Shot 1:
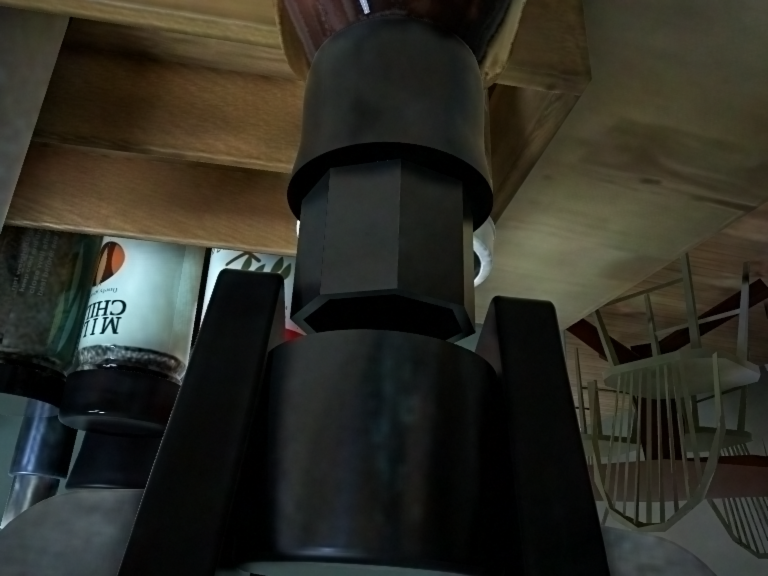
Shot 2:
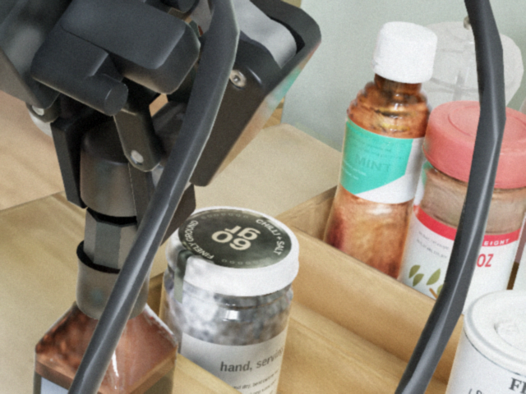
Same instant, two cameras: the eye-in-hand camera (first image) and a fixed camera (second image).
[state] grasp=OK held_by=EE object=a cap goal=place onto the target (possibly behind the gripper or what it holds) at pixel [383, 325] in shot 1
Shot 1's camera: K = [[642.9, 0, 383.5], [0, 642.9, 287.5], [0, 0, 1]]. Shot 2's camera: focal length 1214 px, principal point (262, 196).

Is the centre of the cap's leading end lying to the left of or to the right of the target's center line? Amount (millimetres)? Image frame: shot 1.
Left, 0.3 mm

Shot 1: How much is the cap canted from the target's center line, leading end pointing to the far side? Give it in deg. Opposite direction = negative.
+4

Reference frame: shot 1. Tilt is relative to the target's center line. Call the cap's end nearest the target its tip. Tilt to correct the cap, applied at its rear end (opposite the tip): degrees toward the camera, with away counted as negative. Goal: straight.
-4°

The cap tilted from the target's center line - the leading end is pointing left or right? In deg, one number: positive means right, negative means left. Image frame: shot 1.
+1

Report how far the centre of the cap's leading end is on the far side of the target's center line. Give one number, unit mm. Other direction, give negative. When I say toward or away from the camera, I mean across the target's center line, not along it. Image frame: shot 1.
-0.6
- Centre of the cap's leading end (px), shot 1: (379, 378)
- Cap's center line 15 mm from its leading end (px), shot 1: (369, 520)
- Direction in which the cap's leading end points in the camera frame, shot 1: [0.06, -0.88, 0.47]
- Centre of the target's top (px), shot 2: (119, 210)
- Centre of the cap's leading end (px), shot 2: (120, 194)
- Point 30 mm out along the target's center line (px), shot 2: (126, 128)
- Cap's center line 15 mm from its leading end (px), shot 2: (123, 154)
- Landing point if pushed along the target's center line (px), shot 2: (119, 211)
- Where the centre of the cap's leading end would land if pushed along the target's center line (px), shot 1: (381, 324)
